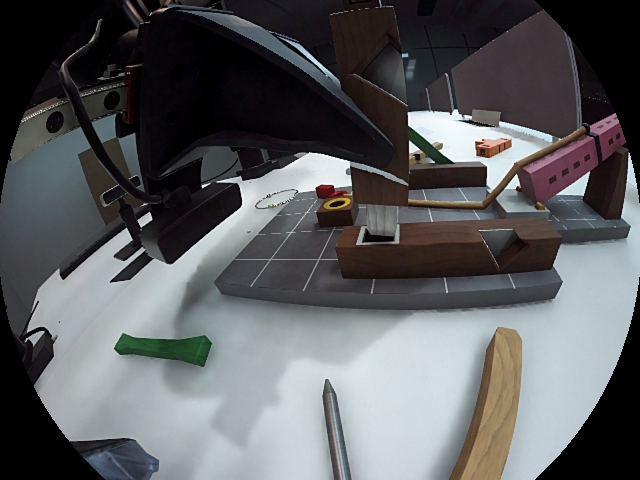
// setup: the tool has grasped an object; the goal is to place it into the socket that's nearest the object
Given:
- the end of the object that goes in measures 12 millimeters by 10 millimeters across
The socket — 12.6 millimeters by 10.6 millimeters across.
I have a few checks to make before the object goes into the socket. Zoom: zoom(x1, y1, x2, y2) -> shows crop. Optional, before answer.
zoom(330, 170, 430, 270)
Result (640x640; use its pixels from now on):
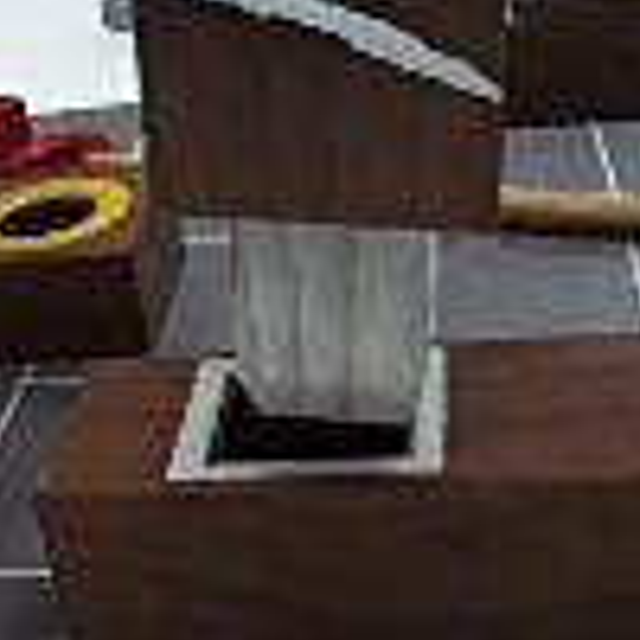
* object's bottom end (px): (338, 388)
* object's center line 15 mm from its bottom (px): (338, 180)
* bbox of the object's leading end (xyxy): [250, 351, 421, 430]
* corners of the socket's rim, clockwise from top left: (228, 374), (411, 364), (408, 452), (205, 460)
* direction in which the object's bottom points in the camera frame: [0.14, 0.83, 0.54]
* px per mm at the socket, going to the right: 14.6
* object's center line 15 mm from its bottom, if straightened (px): (312, 179)
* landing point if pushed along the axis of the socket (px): (341, 416)

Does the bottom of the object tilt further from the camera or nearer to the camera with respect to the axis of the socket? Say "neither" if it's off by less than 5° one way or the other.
neither

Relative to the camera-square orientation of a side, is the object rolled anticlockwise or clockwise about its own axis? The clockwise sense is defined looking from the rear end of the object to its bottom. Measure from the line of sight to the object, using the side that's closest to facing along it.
clockwise

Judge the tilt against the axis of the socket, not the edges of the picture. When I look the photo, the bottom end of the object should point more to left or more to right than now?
right
